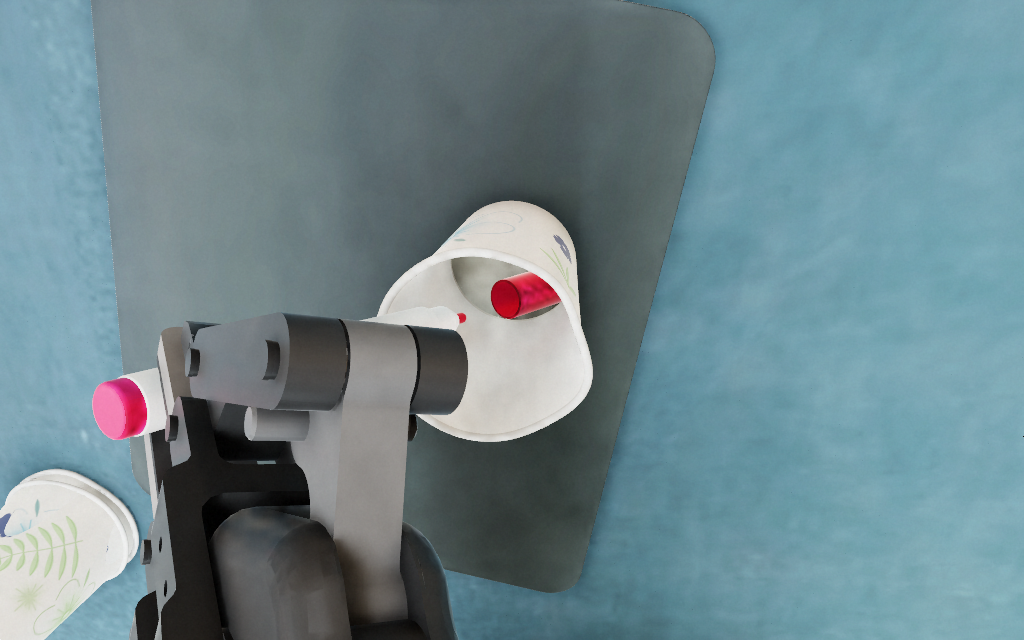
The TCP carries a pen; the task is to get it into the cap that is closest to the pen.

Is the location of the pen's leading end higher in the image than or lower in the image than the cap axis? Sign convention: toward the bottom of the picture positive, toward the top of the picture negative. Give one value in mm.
1.6

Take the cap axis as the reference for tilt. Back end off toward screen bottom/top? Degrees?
Toward screen top, 2°

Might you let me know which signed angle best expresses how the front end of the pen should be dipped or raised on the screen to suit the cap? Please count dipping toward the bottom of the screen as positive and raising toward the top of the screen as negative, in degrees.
-2°

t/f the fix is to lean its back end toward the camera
false

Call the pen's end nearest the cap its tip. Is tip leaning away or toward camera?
away

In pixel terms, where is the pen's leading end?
[463, 317]

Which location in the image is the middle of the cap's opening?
[505, 299]

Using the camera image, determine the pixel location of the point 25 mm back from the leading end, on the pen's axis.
[421, 328]

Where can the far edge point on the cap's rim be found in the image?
[493, 303]

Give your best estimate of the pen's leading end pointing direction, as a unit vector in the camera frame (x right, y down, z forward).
[0.51, -0.15, 0.85]

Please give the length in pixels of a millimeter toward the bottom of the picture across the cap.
2.6

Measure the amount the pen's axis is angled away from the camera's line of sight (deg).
36

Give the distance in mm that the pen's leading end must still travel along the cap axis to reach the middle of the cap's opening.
23.1 mm

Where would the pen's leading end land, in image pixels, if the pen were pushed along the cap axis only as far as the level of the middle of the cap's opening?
[504, 304]
